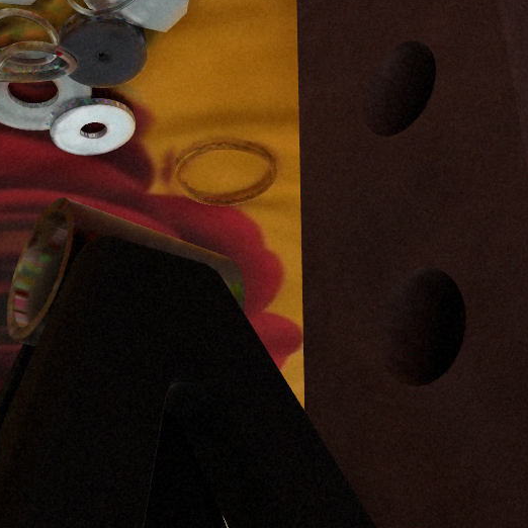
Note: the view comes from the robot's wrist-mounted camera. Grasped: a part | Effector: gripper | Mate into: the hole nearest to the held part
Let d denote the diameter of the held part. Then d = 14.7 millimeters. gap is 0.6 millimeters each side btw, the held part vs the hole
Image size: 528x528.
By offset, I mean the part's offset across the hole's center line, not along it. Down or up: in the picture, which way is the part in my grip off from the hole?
down

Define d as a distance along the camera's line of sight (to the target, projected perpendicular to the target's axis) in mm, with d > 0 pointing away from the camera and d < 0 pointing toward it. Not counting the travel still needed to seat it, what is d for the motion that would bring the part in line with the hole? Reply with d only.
3.2

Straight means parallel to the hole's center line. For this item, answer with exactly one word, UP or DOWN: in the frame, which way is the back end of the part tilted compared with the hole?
UP

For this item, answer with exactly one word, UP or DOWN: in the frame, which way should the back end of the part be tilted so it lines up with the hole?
DOWN
